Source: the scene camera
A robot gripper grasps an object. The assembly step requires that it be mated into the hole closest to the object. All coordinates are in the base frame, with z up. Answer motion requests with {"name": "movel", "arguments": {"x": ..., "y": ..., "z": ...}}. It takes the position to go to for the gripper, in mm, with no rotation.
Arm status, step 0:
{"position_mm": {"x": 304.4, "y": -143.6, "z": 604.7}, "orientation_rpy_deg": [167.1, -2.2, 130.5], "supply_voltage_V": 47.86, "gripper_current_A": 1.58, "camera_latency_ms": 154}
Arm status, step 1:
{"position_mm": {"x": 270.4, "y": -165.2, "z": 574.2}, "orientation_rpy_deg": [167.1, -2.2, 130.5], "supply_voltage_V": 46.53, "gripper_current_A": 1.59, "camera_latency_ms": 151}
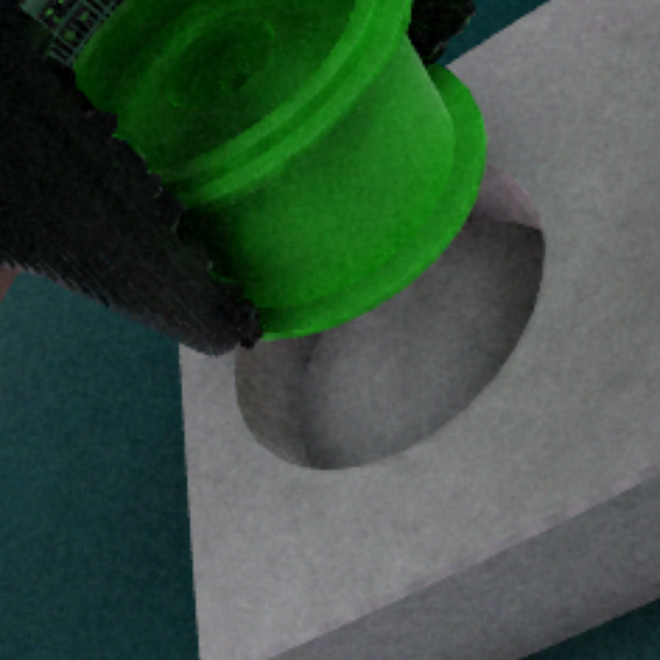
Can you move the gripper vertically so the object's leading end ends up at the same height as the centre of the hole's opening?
{"name": "movel", "arguments": {"x": 270.4, "y": -165.2, "z": 561.9}}

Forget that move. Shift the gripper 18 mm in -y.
{"name": "movel", "arguments": {"x": 270.4, "y": -183.2, "z": 574.2}}

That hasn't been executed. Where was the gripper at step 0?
{"x": 304.4, "y": -143.6, "z": 604.7}
